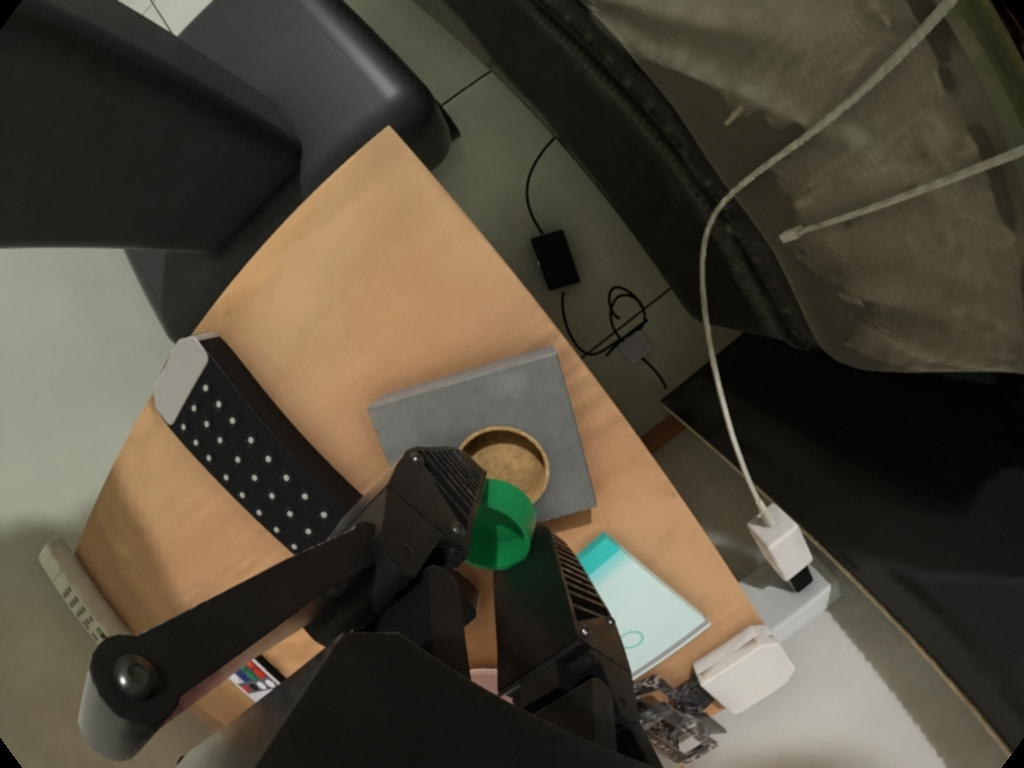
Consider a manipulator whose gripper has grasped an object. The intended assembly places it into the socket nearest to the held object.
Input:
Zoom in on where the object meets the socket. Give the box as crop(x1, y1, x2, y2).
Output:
crop(340, 330, 570, 560)
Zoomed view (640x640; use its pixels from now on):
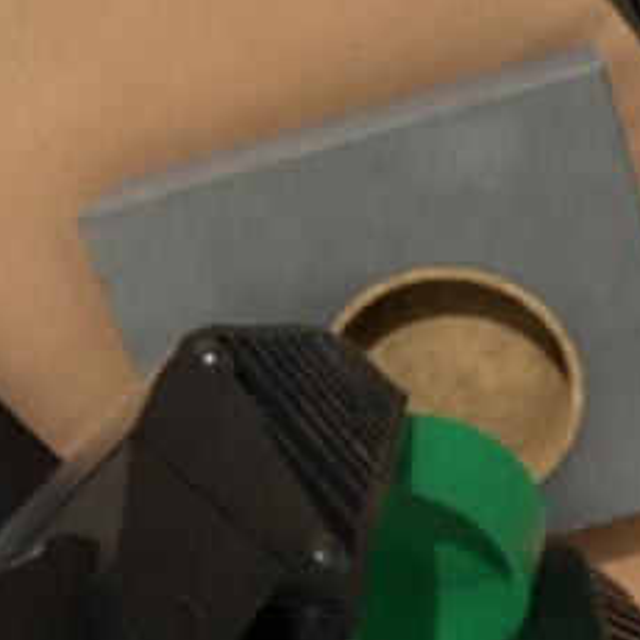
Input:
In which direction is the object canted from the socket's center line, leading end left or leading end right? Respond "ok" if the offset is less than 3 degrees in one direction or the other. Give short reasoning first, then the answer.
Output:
Leading end at (430, 503)
10 mm back along its center line: (411, 553)
If it were straight, that would be at (425, 543)
The difference has a component of 12.1 px left
At about 8.27 px/mm, that's 12.1 / 8.27 = 1.5 mm
Its rear end leans asin(1.5 / 10) = 9° that way, so its leading end points right
Answer: Right
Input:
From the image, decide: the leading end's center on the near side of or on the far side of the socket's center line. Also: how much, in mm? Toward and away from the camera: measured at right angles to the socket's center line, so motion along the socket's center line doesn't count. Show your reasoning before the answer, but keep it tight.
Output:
Leading end at (430, 503), socket at (447, 395)
Gap along the axis ≈ 7.5 mm
Pushed straight in, it lands at (433, 477)
Its miss has a component of 82.6 px to the far side
Scale that way ≈ 6.75 px/mm
Offset = 82.6 / 6.75 = 12.2 mm
Answer: Far side, 12.2 mm
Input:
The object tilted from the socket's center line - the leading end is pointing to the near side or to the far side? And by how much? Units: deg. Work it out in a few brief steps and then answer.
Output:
Leading end at (430, 503)
10 mm back along its center line: (411, 553)
If it were straight, that would be at (425, 543)
The difference has a component of 12.5 px to the far side
At about 6.92 px/mm, that's 12.5 / 6.92 = 1.8 mm
Its rear end leans asin(1.8 / 10) = 10° that way, so its leading end points to the near side
Answer: Near side, 10 degrees
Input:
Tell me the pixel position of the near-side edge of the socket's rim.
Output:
(462, 278)
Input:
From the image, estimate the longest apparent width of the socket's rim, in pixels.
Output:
248 px
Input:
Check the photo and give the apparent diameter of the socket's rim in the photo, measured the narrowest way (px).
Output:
224 px
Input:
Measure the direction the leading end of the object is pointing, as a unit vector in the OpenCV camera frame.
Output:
[0.19, -0.36, 0.91]
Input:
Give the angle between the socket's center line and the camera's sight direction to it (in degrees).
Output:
24 degrees
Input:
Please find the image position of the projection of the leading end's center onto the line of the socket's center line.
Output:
(444, 419)
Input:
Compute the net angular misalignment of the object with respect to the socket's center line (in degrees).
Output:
13 degrees
